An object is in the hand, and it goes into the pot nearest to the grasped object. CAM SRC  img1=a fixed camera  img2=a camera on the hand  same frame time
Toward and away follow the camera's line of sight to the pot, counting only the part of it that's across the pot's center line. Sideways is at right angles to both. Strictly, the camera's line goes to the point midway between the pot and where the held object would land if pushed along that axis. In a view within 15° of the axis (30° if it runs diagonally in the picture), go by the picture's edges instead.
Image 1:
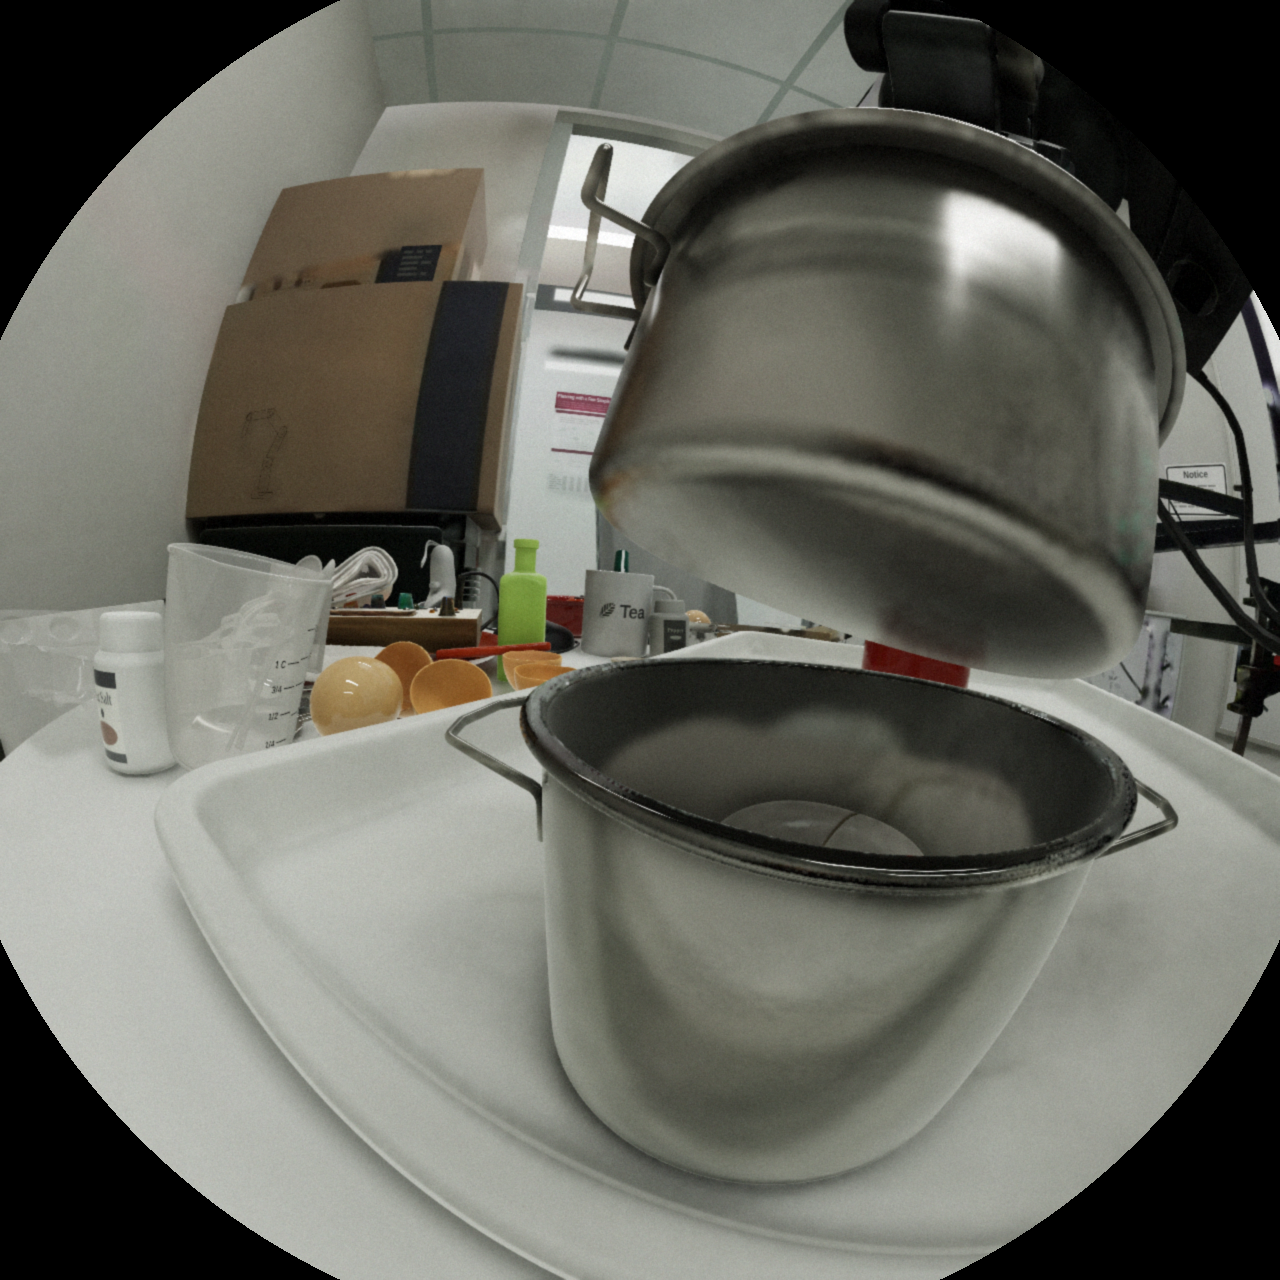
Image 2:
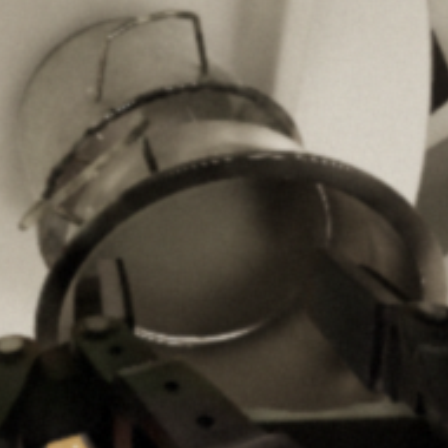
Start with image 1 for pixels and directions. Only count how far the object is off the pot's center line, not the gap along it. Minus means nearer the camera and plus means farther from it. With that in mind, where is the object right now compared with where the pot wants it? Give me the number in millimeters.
-1.6 mm
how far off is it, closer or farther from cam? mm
closer, 1.6 mm
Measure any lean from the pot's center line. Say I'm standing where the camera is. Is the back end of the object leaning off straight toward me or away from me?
Away
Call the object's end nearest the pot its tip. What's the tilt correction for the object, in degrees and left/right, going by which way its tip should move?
11° right
